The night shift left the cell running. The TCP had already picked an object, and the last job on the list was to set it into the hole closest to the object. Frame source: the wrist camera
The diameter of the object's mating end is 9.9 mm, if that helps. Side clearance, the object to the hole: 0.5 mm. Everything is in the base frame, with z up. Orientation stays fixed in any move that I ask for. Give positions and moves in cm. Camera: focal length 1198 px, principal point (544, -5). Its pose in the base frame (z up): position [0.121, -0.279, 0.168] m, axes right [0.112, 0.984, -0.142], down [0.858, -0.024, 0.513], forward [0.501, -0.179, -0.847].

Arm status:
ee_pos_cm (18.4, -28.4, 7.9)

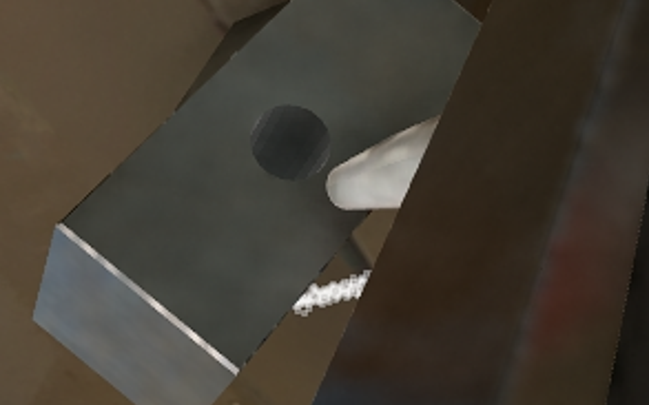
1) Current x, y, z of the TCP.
(18.4, -28.4, 7.9)
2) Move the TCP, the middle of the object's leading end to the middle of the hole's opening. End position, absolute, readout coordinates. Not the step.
(17.9, -29.2, 7.5)
